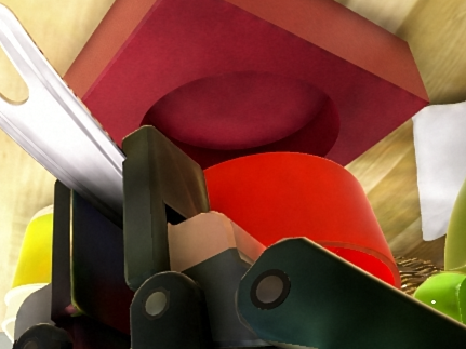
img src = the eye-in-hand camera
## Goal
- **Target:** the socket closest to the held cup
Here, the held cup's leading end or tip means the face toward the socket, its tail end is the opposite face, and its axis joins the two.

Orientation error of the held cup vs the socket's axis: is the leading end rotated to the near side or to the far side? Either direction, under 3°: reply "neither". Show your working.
If it were straight, the held cup would be seen about 64° from end-on
It's seen about 53° from end-on
Its tail end leans 64 - 53 = 11° to the near side, so its leading end points to the far side
Answer: Far side
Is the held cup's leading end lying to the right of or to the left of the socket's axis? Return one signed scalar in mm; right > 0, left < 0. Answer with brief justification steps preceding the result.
Leading end at (258, 227), socket at (239, 139)
Gap along the axis ≈ 36.3 mm
Pushed straight in, it lands at (250, 136)
Its miss has a component of 11.0 px right
Scale that way ≈ 2.79 px/mm
Offset = 11.0 / 2.79 = 3.9 mm
Answer: 3.9
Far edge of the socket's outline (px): (244, 189)
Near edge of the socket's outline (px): (232, 71)
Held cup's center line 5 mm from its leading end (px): (261, 239)
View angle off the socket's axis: 55°
